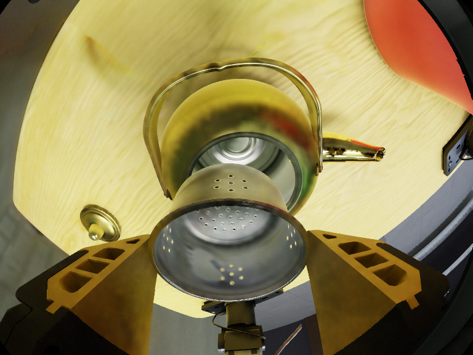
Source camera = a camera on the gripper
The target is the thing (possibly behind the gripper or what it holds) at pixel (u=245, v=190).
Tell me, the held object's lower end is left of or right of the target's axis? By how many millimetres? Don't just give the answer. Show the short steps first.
Leading end at (228, 209), target at (245, 190)
Gap along the axis ≈ 13.6 mm
Pushed straight in, it lands at (228, 195)
Its miss has a component of 17.2 px left
Scale that way ≈ 1.52 px/mm
Offset = 17.2 / 1.52 = 11.3 mm
So: 11.3 mm left
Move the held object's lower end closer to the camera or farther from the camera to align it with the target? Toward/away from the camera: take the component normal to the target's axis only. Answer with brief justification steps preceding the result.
Leading end at (228, 209), target at (245, 190)
Gap along the axis ≈ 13.6 mm
Pushed straight in, it lands at (228, 195)
Its miss has a component of 4.1 px farther from the camera
Scale that way ≈ 1.22 px/mm
Offset = 4.1 / 1.22 = 3.4 mm
So: Closer
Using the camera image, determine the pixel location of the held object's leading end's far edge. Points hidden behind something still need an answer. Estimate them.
(233, 242)
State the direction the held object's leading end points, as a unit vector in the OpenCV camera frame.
[-0.05, -0.48, 0.88]
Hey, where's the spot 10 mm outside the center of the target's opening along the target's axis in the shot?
(246, 199)
